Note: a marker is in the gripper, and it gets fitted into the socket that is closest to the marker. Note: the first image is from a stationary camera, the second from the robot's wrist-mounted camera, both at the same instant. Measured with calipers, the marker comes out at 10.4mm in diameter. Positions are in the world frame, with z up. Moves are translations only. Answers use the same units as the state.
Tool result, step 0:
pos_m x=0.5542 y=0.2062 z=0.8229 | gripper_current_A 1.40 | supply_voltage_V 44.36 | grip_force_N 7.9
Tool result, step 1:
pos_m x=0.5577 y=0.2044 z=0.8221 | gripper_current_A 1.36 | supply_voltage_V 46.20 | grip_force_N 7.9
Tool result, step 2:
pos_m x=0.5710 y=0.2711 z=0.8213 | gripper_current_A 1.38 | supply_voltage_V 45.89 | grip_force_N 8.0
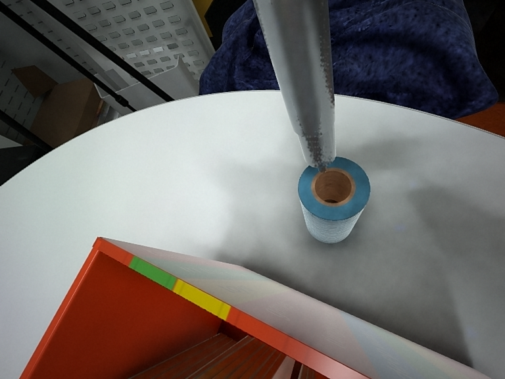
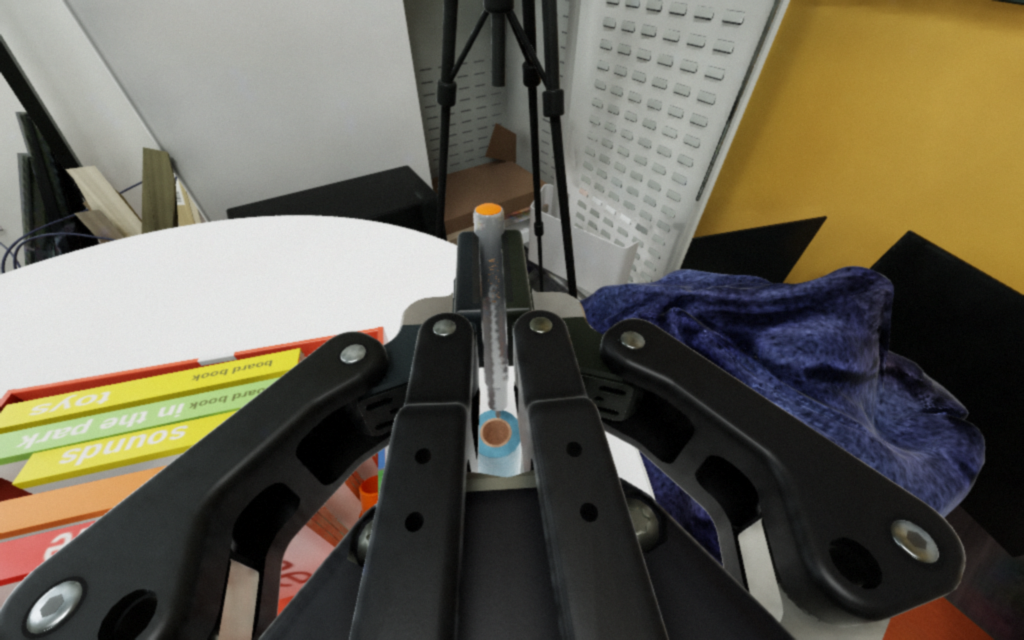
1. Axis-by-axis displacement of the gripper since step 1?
x=0.0133 y=0.0667 z=-0.0008
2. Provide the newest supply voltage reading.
45.89 V
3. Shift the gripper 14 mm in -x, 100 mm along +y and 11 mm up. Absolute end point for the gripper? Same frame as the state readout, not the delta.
x=0.5570 y=0.3711 z=0.8323
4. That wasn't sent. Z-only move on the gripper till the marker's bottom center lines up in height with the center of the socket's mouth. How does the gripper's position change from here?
x=0.0000 y=0.0000 z=-0.0057
